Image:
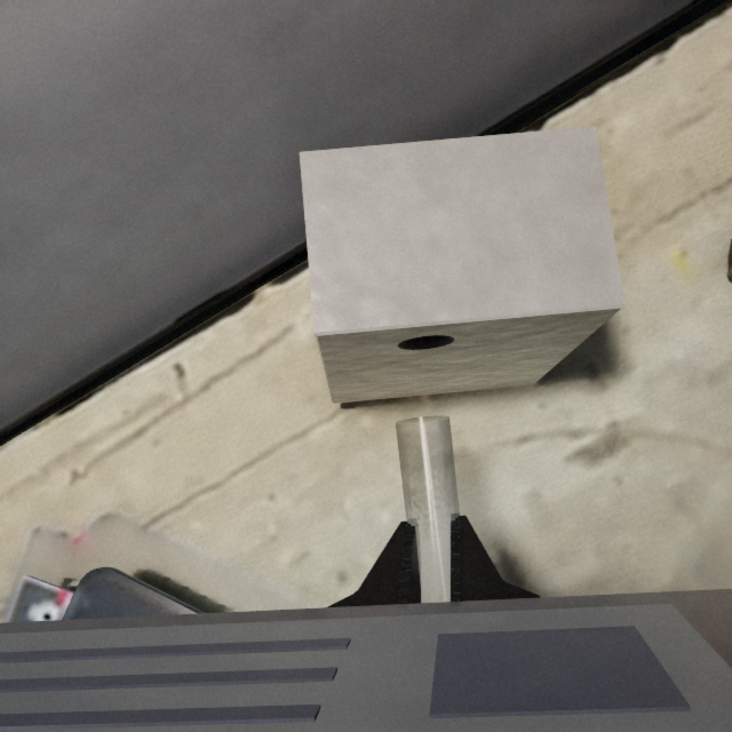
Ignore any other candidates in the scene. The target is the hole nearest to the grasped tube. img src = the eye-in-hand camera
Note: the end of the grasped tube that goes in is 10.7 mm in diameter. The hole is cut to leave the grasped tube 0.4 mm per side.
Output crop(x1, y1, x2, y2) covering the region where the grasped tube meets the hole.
crop(170, 120, 570, 520)
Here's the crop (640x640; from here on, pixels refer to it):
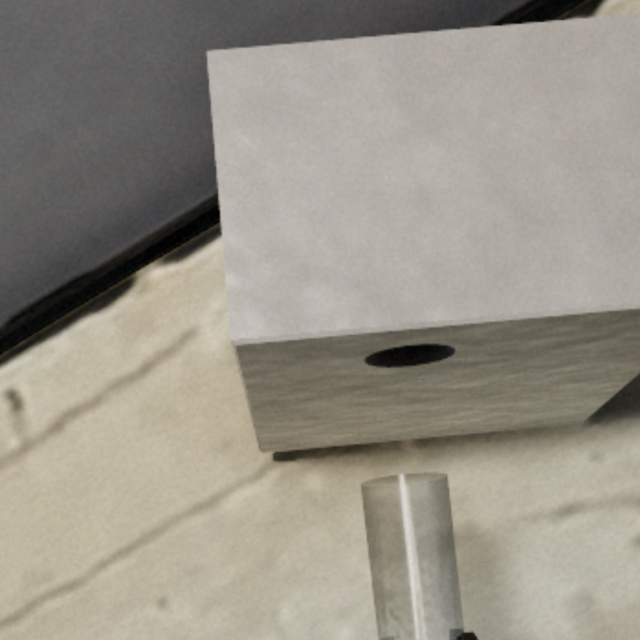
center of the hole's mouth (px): x=409, y=356
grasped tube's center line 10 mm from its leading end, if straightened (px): x=412, y=560
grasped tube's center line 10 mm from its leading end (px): x=412, y=560
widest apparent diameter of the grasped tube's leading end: 88 px
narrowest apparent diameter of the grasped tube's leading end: 11 px
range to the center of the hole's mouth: 15.6 cm
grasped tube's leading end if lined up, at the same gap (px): x=423, y=476
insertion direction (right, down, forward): [-0.09, -0.97, 0.20]
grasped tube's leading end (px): x=403, y=479
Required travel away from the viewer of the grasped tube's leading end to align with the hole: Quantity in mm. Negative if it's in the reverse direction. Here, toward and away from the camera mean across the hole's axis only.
-1.6
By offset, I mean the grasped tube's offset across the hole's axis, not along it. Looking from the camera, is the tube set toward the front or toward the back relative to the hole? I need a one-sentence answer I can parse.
It is set toward the back.
